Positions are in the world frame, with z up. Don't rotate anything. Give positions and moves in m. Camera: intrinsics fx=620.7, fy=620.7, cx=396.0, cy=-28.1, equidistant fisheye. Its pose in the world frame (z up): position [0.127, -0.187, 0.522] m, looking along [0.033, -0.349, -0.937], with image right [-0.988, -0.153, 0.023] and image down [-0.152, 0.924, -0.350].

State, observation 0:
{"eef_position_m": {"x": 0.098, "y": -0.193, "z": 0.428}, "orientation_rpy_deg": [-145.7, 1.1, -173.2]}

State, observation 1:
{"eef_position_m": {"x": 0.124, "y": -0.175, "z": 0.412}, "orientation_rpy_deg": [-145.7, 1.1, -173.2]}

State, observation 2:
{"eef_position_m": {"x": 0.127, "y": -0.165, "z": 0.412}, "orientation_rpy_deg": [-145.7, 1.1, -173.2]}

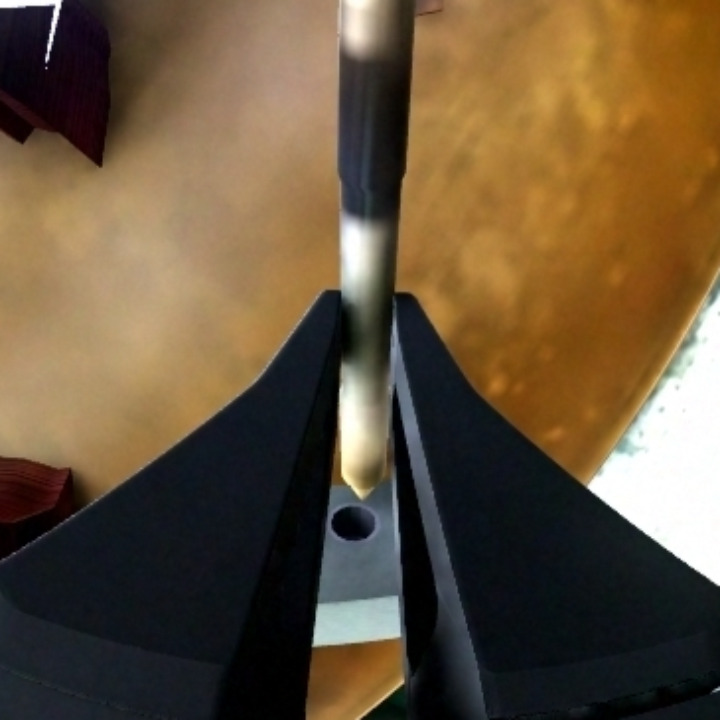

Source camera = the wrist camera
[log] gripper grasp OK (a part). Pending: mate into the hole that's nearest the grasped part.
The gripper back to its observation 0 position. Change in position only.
{"x": -0.029, "y": -0.028, "z": 0.016}

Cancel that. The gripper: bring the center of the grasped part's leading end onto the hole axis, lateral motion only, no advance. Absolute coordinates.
{"x": 0.128, "y": -0.161, "z": 0.417}
